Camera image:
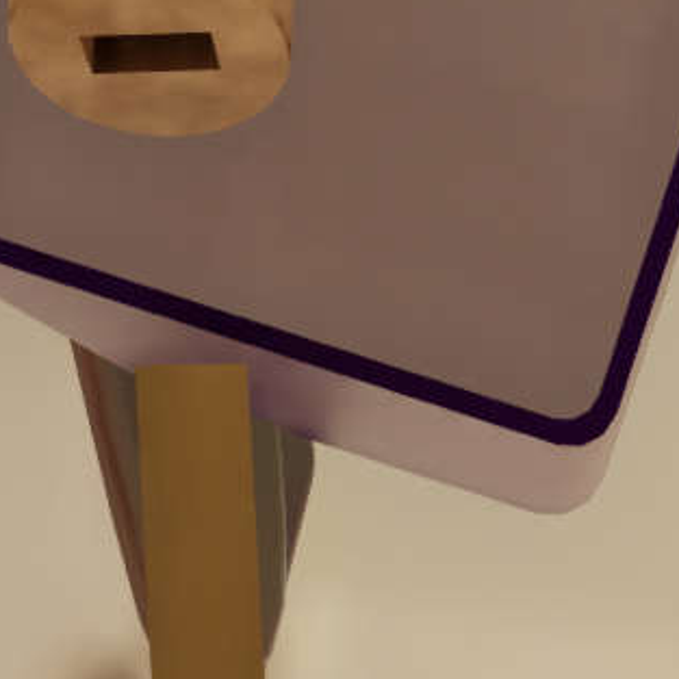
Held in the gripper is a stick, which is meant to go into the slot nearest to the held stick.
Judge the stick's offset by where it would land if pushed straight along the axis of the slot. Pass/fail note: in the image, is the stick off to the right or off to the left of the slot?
Off to the right
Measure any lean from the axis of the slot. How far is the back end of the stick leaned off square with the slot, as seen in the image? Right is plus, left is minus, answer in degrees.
5°
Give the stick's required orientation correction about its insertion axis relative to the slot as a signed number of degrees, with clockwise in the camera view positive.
-10°
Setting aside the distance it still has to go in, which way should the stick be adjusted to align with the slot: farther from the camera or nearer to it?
Nearer
